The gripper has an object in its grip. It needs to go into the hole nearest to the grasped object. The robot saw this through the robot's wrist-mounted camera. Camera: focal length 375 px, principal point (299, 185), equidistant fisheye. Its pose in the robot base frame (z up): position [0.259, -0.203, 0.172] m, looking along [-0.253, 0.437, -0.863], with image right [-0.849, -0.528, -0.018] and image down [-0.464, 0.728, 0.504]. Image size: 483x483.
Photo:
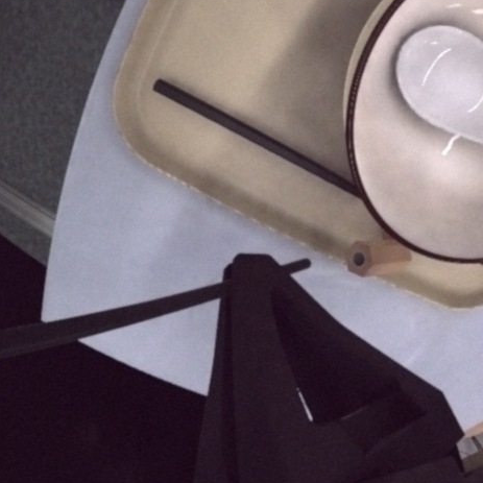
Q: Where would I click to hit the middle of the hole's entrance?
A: (358, 259)

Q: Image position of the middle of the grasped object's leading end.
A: (308, 262)

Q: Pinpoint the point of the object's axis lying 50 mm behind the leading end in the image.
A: (207, 294)

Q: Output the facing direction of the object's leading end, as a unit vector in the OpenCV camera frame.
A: [0.60, -0.03, 0.80]

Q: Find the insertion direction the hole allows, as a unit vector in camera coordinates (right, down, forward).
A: [0.71, 0.10, 0.69]

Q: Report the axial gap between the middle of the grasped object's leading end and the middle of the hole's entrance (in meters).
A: 0.0331 m

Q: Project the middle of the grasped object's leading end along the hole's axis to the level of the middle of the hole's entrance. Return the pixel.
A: (358, 258)

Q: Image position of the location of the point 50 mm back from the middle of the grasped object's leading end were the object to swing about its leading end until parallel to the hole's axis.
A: (193, 267)

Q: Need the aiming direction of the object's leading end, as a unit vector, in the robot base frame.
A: [-0.70, 0.01, -0.71]

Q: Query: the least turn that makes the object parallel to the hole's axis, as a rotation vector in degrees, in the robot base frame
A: [0, 11, 0]

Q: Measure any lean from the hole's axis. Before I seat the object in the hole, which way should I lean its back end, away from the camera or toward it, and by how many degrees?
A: Away from the camera, by 7 degrees.

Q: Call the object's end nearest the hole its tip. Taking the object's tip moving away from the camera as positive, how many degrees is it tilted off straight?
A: 7°

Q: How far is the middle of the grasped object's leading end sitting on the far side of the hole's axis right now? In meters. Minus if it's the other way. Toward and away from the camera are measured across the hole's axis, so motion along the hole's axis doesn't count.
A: 0.0000

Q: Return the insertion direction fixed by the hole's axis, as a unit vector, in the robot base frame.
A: [-0.83, 0.00, -0.56]

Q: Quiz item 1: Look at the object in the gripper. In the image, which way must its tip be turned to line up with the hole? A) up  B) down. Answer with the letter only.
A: B

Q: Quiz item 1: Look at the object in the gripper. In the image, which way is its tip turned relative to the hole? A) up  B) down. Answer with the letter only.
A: A
